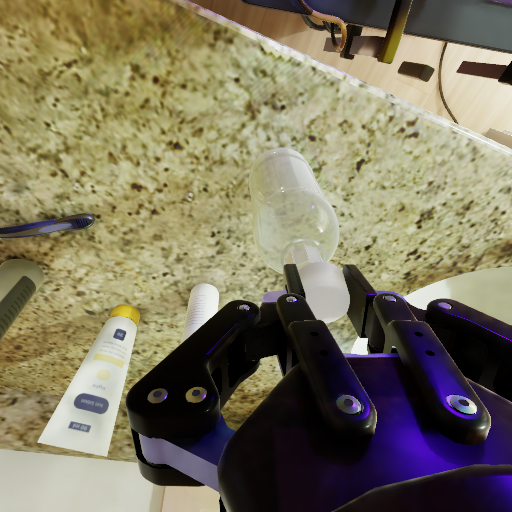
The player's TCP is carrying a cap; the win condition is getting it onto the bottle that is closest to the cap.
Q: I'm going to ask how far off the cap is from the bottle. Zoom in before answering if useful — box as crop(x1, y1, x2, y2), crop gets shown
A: crop(250, 240, 350, 340)
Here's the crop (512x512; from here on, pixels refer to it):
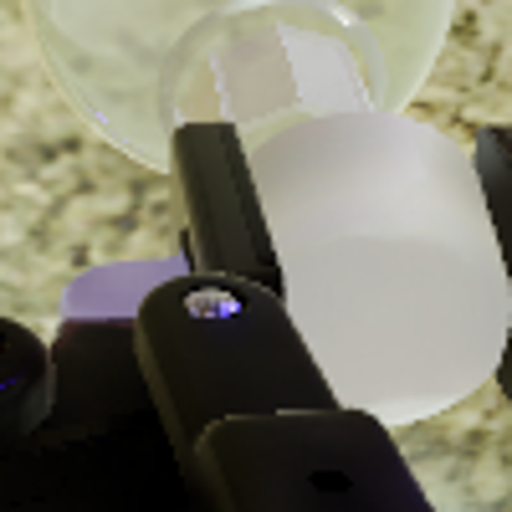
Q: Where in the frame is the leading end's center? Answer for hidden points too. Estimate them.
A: (349, 214)
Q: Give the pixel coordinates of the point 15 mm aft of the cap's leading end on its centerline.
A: (370, 312)
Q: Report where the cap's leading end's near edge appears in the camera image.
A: (318, 115)
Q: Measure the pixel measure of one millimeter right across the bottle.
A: 8.9
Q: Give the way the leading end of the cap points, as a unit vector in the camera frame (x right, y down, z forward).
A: [0.02, -0.58, 0.81]
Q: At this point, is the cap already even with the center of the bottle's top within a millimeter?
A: no
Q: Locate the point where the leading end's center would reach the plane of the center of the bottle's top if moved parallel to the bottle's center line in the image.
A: (330, 158)
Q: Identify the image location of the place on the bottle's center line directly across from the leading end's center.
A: (315, 239)
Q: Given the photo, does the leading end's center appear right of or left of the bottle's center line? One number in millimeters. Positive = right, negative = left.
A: 4
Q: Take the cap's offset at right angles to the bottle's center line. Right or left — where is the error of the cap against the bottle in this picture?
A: Right
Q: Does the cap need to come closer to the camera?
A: No.
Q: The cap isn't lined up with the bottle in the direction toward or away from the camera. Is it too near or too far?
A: Too near
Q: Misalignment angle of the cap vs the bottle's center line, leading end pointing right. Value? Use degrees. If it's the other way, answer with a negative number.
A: 4
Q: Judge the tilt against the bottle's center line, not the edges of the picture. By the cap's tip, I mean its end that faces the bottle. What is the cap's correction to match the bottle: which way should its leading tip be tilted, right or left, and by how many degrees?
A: Left, 4 degrees
